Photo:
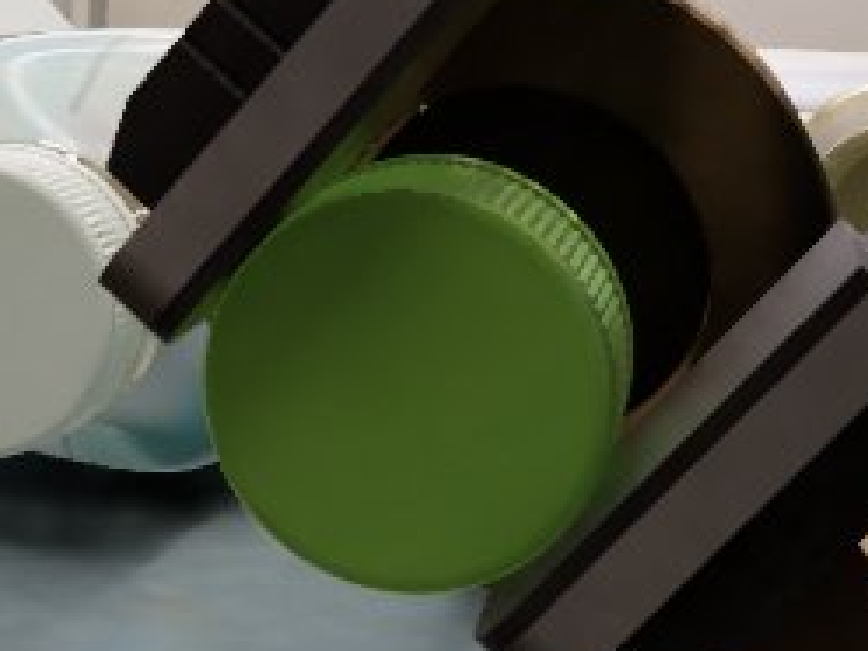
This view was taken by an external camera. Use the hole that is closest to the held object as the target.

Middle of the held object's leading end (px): (437, 347)
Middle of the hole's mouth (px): (513, 279)
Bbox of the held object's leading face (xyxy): [247, 153, 633, 537]
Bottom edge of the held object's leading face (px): (437, 537)
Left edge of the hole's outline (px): (322, 273)
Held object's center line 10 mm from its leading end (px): (416, 376)
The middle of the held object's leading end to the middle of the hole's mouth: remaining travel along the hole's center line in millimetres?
Hard to tell when looking along the axis: probably 0 to 14 mm. A look from the side would help.
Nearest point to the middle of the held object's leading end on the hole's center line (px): (505, 290)
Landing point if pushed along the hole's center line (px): (447, 333)
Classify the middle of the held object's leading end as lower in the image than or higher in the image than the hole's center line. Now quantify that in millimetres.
4.6 mm lower
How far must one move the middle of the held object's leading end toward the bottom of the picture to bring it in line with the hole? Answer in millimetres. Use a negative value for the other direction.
-4.6
